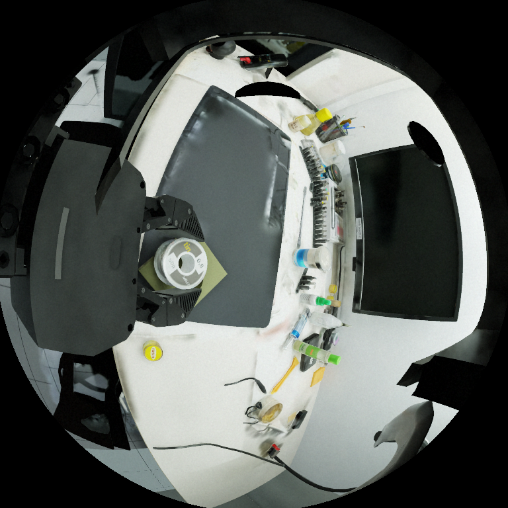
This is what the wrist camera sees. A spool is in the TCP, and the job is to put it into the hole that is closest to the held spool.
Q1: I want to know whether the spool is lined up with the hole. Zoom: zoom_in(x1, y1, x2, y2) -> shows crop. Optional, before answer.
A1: zoom_in(100, 200, 240, 340)
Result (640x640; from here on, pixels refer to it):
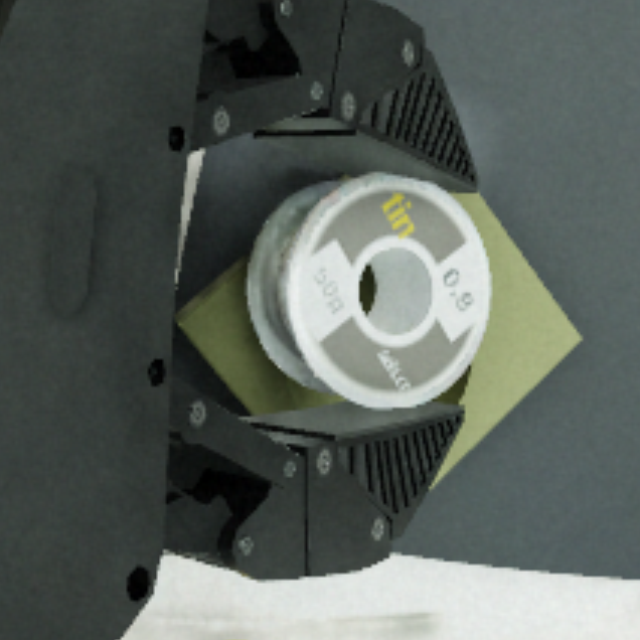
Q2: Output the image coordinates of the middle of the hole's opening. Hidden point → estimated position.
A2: (379, 351)
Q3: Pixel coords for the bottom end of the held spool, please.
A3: (342, 287)
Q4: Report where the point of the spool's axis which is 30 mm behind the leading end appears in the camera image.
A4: (396, 293)
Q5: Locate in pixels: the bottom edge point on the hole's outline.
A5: (384, 452)
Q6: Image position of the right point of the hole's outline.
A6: (473, 347)
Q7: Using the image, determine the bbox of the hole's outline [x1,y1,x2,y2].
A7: [281, 249, 472, 451]
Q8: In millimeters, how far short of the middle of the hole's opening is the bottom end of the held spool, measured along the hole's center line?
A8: Hard to tell at this size: probably 0 to 19 mm. A closer look would settle it.
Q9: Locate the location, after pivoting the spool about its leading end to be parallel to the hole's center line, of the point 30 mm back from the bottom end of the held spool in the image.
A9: (370, 291)
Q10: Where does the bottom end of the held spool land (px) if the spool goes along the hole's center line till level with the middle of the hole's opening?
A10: (336, 287)
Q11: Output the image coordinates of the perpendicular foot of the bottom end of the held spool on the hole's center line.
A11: (386, 354)
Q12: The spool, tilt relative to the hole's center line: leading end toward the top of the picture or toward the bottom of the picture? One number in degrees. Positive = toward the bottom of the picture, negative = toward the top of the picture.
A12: -1
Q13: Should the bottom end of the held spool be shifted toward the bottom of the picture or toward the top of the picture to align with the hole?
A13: Down
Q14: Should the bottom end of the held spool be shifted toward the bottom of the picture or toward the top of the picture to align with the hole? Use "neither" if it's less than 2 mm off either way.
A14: Down
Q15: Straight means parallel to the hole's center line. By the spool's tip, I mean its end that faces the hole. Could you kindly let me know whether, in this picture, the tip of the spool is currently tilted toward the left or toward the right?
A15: The tip is tilted toward the left.
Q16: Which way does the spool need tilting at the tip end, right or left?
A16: Right
